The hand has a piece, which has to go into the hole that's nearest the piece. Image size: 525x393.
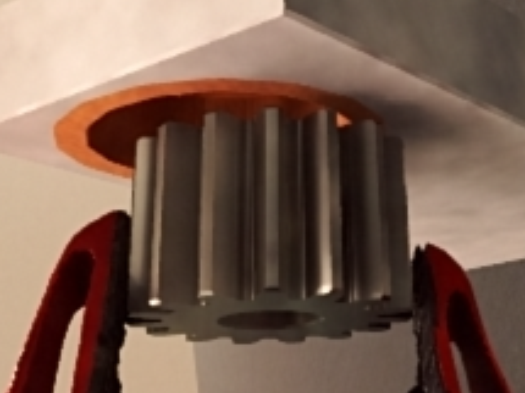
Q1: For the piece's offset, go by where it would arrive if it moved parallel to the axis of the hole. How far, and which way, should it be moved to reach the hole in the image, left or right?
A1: 7.7 mm left

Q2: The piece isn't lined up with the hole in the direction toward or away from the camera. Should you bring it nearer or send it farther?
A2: Farther
